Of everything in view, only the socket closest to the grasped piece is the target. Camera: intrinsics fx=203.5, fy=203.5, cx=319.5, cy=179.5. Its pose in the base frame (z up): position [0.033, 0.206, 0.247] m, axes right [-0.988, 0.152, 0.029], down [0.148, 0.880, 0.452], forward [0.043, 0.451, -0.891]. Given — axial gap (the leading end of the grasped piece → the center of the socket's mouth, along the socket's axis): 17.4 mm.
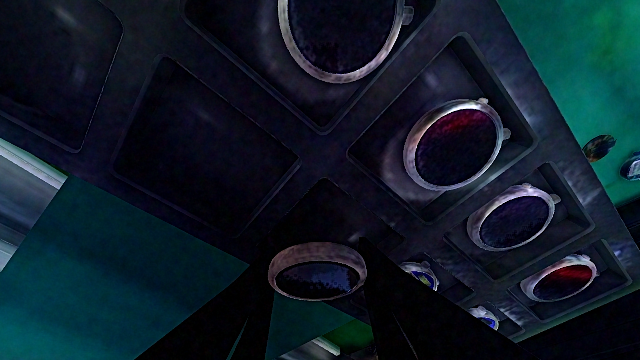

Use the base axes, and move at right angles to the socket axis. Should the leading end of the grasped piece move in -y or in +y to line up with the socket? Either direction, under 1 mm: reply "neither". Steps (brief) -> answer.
Move right ≈ 7.8 mm, along [-1.00, 0.09, 0.00]
Move away from the camera ≈ 4.8 mm, along [0.09, 1.00, 0.00]
y: 7.8 × 0.09 + 4.8 × 1.0 = 5.5 mm
Answer: +y
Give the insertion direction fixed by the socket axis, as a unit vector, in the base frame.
[0.00, 0.00, -1.00]
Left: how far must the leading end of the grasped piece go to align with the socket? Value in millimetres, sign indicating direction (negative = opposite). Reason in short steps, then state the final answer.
Leading end at (317, 265), socket at (331, 245)
Gap along the axis ≈ 17.4 mm
Pushed straight in, it lands at (316, 239)
Its miss has a component of 13.8 px left
Scale that way ≈ 1.77 px/mm
Offset = 13.8 / 1.77 = 7.8 mm
Answer: -7.8
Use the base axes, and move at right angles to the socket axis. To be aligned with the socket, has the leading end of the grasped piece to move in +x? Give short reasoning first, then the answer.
Move right ≈ 7.8 mm, along [-1.00, 0.09, 0.00]
Move away from the camera ≈ 4.8 mm, along [0.09, 1.00, 0.00]
x: 7.8 × -1.0 + 4.8 × 0.09 = -7.4 mm
Answer: No
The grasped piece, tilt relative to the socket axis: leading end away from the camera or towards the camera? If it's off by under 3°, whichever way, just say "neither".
Towards
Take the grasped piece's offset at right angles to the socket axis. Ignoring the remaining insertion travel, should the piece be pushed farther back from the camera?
Yes.
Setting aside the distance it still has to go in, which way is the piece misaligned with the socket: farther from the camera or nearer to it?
Nearer
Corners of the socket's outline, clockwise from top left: (323, 174), (409, 240), (336, 294), (252, 249)
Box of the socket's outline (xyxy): [252, 174, 409, 294]
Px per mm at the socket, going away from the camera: 1.3
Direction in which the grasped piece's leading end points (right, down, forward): [-0.04, -0.64, 0.77]
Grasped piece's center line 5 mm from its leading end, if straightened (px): (317, 274)
